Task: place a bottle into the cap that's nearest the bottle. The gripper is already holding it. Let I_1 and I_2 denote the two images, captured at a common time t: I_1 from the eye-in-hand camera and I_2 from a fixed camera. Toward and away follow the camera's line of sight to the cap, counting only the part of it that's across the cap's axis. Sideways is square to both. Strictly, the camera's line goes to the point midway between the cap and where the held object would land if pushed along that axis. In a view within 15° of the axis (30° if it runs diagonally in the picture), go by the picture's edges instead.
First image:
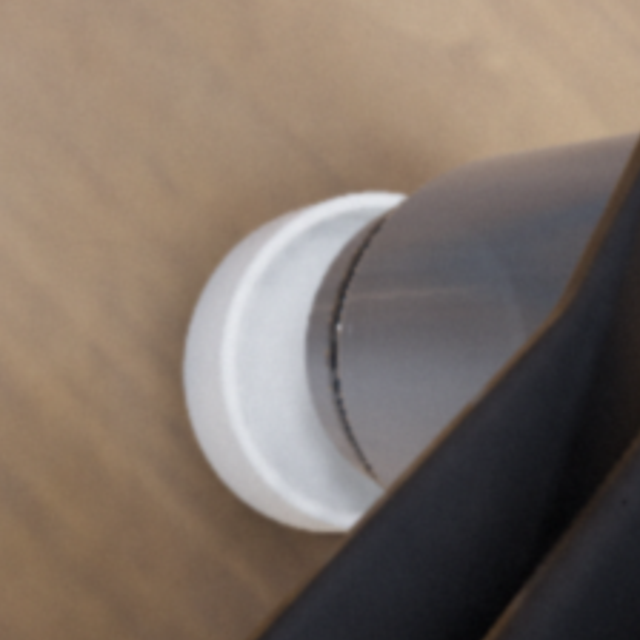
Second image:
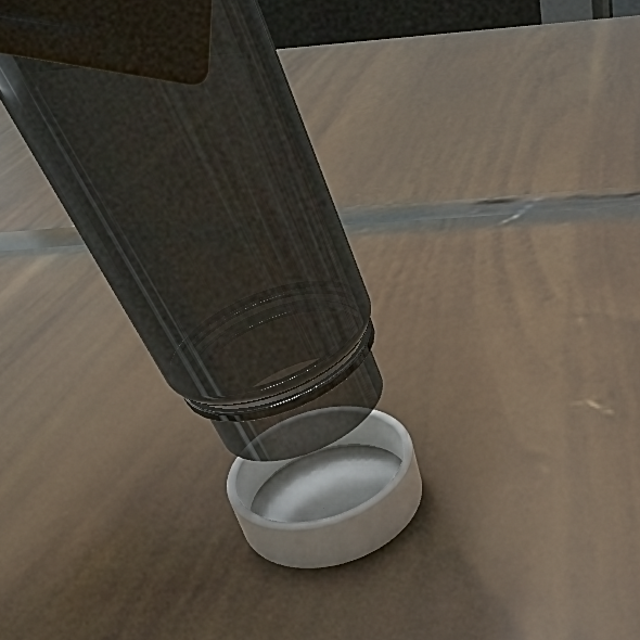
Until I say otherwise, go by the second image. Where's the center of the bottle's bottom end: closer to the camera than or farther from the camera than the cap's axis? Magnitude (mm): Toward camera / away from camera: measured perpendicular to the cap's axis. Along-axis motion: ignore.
0.2 mm closer
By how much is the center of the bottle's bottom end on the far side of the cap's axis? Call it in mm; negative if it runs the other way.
-0.2
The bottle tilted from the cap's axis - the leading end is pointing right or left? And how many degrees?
5.8° right
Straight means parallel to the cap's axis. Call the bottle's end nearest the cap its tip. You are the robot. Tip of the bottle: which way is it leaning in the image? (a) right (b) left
a
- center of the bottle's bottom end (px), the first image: [448, 344]
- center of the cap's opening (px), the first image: [385, 357]
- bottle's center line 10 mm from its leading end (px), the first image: [493, 344]
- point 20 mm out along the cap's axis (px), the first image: [480, 340]
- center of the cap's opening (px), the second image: [319, 461]
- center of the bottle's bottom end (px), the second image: [302, 405]
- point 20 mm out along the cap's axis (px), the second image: [290, 374]
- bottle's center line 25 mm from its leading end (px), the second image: [244, 284]
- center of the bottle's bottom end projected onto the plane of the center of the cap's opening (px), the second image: [321, 461]
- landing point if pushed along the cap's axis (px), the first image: [387, 355]
